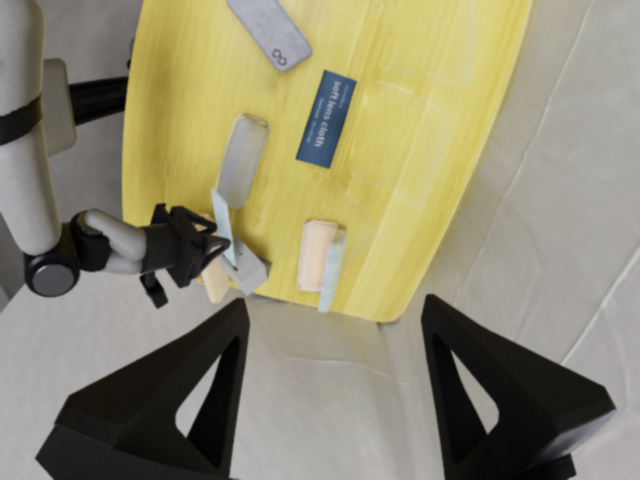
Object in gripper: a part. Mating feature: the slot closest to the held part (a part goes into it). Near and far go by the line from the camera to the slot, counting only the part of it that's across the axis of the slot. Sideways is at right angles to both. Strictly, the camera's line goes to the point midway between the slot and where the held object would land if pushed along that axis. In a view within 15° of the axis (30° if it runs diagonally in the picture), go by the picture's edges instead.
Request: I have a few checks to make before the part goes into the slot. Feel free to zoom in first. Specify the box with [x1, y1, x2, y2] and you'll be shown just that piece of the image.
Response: [160, 170, 270, 280]
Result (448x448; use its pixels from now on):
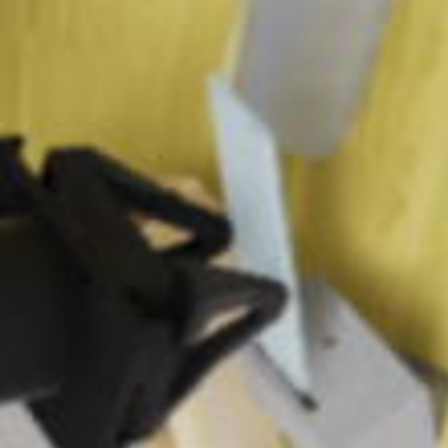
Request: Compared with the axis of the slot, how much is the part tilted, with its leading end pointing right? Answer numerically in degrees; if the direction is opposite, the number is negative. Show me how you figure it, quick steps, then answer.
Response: Leading end at (276, 358)
50 mm back along its center line: (265, 289)
If it were straight, that would be at (253, 294)
The difference has a component of 12.2 px right
At about 2.57 px/mm, that's 12.2 / 2.57 = 4.7 mm
Its rear end leans asin(4.7 / 50) = 5° that way, so its leading end points left
Answer: -5
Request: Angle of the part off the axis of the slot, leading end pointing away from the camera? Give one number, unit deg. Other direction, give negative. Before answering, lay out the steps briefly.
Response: Leading end at (276, 358)
50 mm back along its center line: (265, 289)
If it were straight, that would be at (253, 294)
The difference has a component of 1.0 px away from the camera
At about 2.15 px/mm, that's 1.0 / 2.15 = 0.5 mm
Its rear end leans asin(0.5 / 50) = 1° that way, so its leading end points towards the camera
Answer: -1
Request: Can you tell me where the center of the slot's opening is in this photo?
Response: (284, 375)
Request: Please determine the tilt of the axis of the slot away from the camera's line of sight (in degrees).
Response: 31°
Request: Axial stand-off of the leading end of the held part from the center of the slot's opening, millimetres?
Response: Can't tell exactly from this far: about 0 to 53 mm. A closer look would settle it.
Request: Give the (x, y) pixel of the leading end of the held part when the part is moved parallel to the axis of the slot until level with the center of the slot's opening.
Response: (282, 373)
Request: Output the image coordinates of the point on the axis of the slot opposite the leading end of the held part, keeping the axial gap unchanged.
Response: (278, 360)
